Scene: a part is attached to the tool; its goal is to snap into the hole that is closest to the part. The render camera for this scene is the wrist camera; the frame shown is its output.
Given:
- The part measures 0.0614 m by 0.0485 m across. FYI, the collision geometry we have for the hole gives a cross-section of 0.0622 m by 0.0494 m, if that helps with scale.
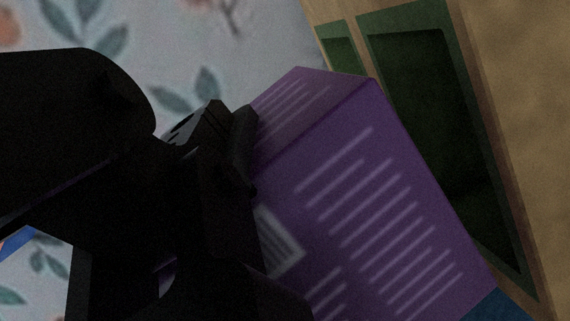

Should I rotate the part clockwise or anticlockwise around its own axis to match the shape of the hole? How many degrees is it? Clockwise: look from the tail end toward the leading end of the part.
anticlockwise, 4.4°
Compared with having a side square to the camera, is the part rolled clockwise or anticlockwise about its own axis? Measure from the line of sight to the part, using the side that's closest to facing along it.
clockwise
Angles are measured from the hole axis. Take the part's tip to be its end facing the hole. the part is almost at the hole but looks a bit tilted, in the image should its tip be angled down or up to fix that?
its tip should be angled down.
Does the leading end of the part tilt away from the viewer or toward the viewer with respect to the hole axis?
away
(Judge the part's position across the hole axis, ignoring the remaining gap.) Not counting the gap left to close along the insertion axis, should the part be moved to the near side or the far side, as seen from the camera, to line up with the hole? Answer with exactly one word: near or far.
far
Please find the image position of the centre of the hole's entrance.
[436, 143]
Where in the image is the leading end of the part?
[392, 166]
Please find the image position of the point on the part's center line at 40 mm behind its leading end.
[272, 267]
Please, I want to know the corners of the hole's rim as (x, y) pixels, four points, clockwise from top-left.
[366, 34], [441, 28], [522, 276], [433, 206]
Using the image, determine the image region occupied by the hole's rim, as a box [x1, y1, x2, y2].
[366, 28, 522, 276]
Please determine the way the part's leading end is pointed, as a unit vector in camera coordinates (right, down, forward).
[0.77, -0.64, 0.07]
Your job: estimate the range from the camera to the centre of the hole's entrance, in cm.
12.1 cm
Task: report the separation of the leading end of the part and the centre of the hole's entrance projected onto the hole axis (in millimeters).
14.5 mm
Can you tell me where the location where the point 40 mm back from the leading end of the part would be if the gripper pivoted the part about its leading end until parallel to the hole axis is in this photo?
[254, 238]
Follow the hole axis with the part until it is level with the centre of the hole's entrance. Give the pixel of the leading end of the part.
[441, 141]
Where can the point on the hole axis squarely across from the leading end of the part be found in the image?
[389, 168]
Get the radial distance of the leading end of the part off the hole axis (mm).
4.2 mm
